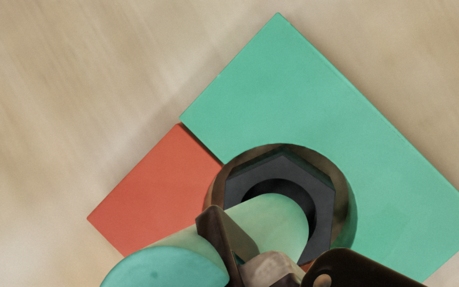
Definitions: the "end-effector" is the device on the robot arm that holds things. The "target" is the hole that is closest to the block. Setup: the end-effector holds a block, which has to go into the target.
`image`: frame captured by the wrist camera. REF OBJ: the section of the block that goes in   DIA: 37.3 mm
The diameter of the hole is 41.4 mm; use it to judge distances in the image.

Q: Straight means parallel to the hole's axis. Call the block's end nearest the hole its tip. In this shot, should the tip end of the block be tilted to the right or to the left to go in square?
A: It should be tilted to the left.
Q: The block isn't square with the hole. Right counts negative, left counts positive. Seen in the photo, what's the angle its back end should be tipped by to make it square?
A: -8°
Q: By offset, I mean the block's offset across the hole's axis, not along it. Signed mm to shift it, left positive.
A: -1.8 mm
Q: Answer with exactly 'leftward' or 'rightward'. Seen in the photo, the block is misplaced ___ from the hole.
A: leftward
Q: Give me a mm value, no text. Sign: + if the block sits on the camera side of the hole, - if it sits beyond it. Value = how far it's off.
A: -4.9
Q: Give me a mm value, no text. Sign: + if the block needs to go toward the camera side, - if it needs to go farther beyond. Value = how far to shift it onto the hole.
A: 4.9
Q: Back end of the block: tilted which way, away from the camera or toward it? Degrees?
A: Toward the camera, 8°
